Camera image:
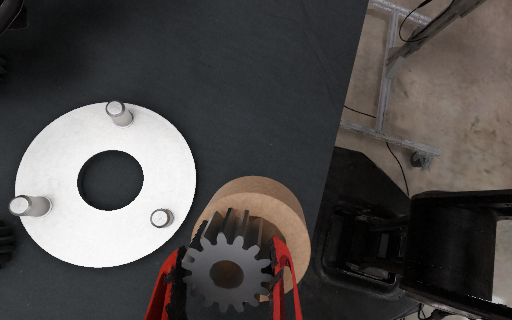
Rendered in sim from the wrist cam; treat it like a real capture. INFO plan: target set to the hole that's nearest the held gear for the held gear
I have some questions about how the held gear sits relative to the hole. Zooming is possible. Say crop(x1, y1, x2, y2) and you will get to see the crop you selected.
crop(150, 120, 350, 320)
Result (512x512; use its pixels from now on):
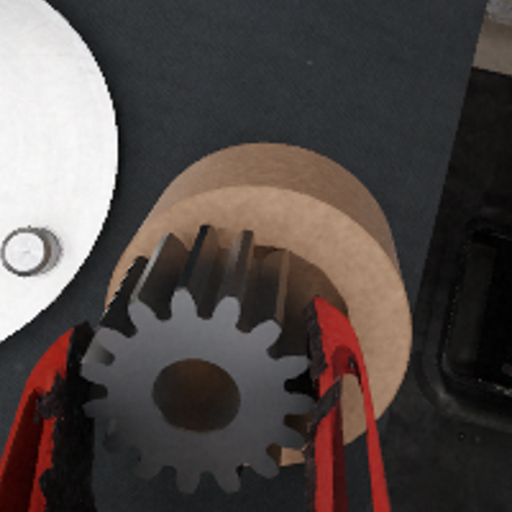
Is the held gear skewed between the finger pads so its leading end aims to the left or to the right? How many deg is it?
0°
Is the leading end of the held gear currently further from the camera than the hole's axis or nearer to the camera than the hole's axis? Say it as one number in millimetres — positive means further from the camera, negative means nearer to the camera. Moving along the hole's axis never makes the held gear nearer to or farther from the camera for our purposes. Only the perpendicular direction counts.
-9.0
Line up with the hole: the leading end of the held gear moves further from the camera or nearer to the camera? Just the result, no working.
Further
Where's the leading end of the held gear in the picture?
(218, 315)
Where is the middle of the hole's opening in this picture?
(255, 333)
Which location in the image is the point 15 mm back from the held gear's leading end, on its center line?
(206, 360)
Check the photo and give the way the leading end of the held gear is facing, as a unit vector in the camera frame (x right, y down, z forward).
[0.08, -0.27, 0.96]
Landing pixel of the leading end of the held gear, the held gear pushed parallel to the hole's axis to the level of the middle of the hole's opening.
(225, 289)
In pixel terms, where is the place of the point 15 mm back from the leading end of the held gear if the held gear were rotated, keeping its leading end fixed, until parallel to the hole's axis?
(206, 356)
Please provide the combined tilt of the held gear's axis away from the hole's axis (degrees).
3
